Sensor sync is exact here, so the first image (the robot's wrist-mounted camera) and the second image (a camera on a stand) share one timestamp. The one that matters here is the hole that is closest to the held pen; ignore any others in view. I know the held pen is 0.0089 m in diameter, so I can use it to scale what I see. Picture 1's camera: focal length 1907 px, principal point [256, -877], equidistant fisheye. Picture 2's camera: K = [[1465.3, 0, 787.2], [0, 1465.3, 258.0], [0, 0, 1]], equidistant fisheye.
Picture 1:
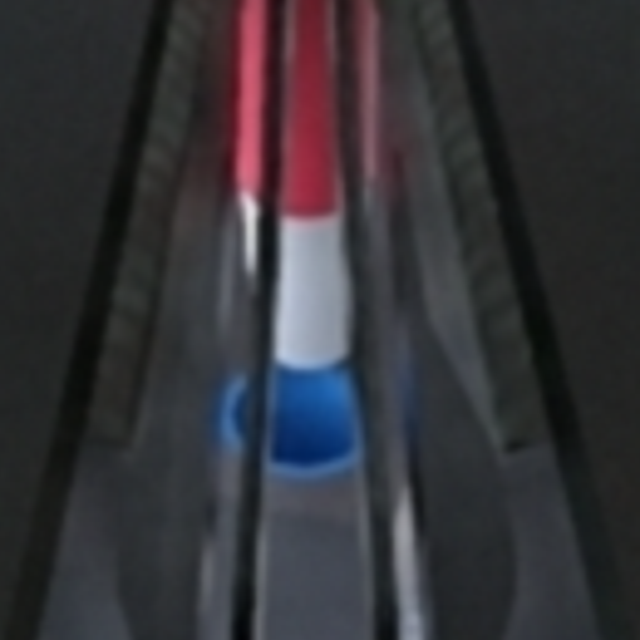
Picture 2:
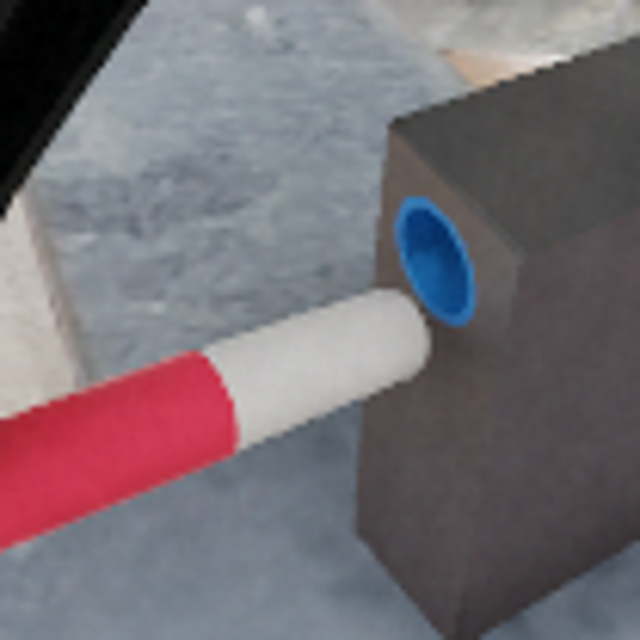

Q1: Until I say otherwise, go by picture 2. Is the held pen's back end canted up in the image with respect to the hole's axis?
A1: yes
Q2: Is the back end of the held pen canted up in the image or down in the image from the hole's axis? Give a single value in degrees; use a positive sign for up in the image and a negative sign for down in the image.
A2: 3
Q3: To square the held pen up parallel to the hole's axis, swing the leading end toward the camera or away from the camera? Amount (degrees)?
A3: toward, 8 degrees
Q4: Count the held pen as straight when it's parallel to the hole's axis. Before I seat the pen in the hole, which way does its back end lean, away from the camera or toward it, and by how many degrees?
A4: Toward the camera, by 8 degrees.
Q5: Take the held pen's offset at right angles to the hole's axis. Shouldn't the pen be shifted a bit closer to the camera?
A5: Yes
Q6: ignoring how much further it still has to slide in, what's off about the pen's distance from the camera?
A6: it's too far
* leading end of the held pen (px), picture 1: [308, 333]
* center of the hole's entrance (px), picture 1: [300, 416]
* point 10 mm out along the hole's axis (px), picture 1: [309, 330]
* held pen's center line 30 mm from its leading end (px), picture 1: [304, 76]
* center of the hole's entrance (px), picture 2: [434, 261]
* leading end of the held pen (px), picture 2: [405, 328]
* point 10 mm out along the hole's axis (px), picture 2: [336, 304]
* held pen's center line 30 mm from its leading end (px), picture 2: [102, 445]
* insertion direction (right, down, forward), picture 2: [0.68, -0.35, 0.65]
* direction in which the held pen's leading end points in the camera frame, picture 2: [0.61, -0.26, 0.75]
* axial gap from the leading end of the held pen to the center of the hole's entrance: 3.2 mm
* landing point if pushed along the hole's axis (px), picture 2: [435, 315]
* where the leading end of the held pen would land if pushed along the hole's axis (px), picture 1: [305, 360]
